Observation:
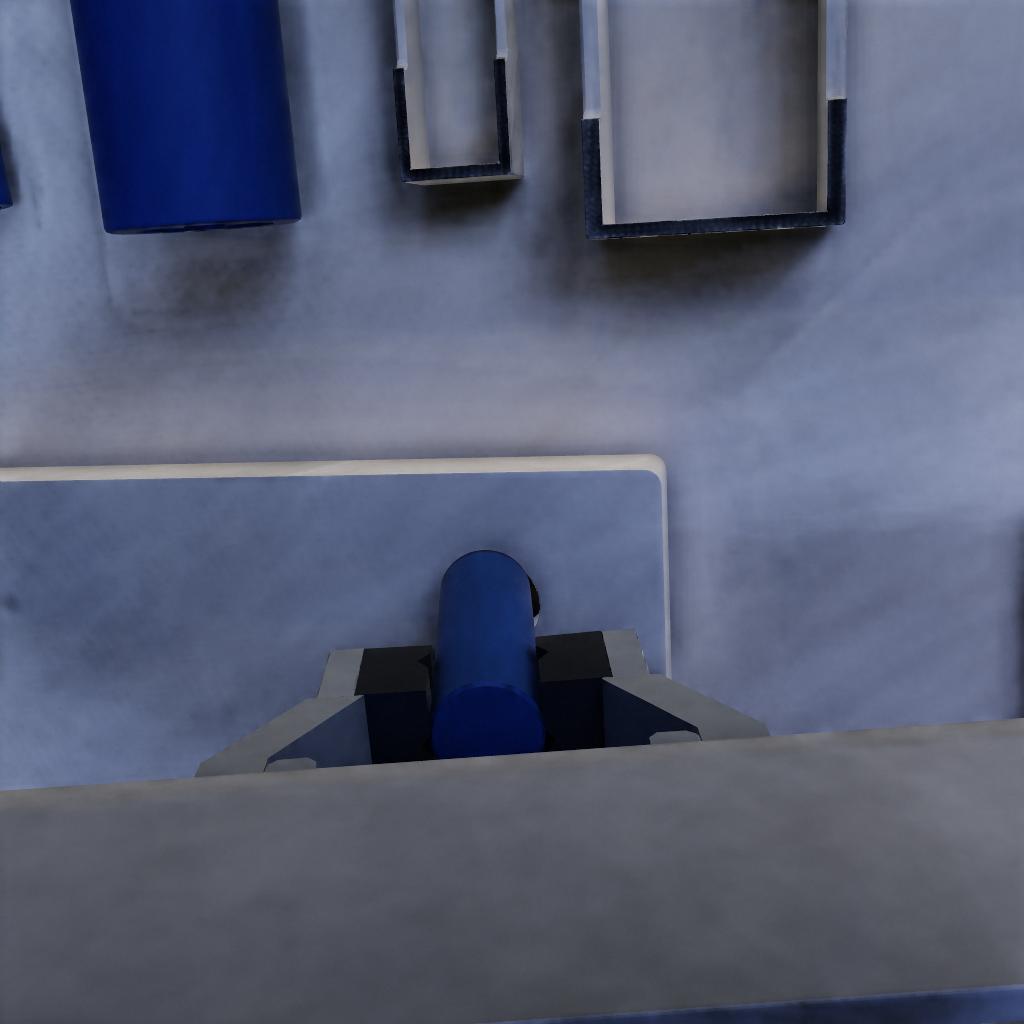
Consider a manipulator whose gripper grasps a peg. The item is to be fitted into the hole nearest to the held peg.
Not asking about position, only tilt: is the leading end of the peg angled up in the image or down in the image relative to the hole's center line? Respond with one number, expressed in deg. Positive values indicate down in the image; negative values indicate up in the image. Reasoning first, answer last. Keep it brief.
Leading end at (485,590)
30 mm back along its center line: (486,669)
If it were straight, that would be at (443,651)
The difference has a component of 16.8 px down in the image
At about 6.31 px/mm, that's 16.8 / 6.31 = 2.7 mm
Its rear end leans asin(2.7 / 30) = 5° that way, so its leading end points up in the image
Answer: -5
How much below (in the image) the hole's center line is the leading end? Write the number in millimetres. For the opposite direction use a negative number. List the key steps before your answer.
Leading end at (485,590), hole at (492,604)
Gap along the axis ≈ 5.5 mm
Pushed straight in, it lands at (491,581)
Its miss has a component of 23.2 px up in the image
Scale that way ≈ 5.31 px/mm
Offset = 23.2 / 5.31 = 4.4 mm
Answer: -4.4
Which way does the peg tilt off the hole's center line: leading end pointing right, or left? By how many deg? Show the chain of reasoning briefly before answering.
Leading end at (485,590)
30 mm back along its center line: (486,669)
If it were straight, that would be at (443,651)
The difference has a component of 41.5 px right
At about 6.56 px/mm, that's 41.5 / 6.56 = 6.3 mm
Its rear end leans asin(6.3 / 30) = 12° that way, so its leading end points left
Answer: left, 12 deg
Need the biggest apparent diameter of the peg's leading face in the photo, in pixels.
90 px
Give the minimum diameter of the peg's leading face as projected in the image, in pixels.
82 px
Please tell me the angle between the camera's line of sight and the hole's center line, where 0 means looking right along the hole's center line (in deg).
22 deg
